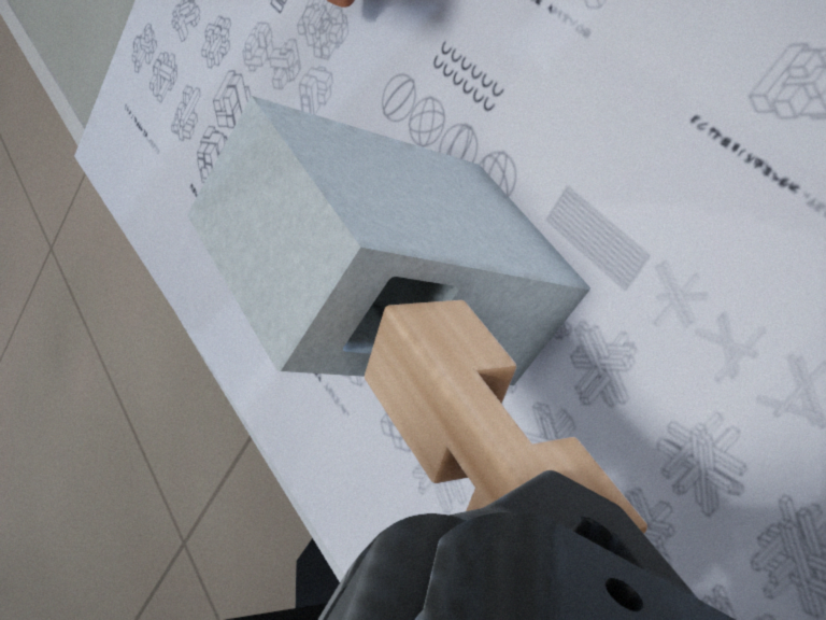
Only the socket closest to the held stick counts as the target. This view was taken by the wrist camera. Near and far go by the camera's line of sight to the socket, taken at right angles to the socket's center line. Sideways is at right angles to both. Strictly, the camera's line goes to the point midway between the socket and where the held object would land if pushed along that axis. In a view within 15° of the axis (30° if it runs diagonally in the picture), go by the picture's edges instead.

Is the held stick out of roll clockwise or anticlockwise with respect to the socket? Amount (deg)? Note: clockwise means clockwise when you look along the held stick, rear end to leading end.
anticlockwise, 16°

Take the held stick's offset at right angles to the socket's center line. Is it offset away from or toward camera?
Toward

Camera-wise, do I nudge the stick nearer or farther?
farther

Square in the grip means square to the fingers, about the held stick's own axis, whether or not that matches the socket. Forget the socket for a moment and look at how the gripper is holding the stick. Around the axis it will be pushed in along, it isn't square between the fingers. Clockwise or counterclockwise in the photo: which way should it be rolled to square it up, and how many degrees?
clockwise, 15 degrees

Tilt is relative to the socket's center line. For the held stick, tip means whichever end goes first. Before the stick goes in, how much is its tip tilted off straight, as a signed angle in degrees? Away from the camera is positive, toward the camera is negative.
+7°

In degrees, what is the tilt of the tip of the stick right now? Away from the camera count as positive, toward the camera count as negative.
+7°
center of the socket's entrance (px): [401, 318]
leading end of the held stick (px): [412, 337]
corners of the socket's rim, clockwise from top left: [391, 275], [461, 287], [410, 357], [340, 351]
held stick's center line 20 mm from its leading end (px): [460, 402]
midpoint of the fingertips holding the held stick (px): [548, 540]

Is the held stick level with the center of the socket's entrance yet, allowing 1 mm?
no
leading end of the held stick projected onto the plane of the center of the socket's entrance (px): [397, 316]
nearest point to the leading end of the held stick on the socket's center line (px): [417, 340]
